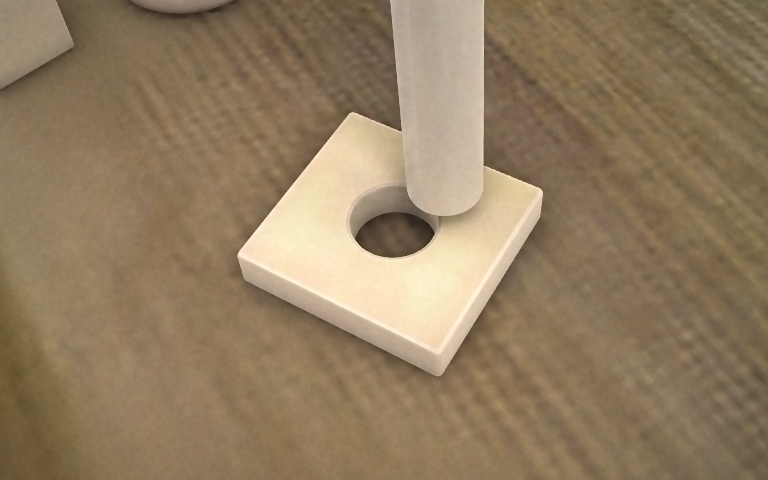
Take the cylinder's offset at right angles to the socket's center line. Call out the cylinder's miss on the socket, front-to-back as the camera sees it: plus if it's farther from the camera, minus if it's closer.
+4.3 mm
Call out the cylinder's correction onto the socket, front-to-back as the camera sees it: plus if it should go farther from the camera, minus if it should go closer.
-4.3 mm
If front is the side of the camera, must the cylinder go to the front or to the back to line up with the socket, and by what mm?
To the front, 4.3 mm.
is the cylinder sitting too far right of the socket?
yes
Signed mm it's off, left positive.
-10.2 mm
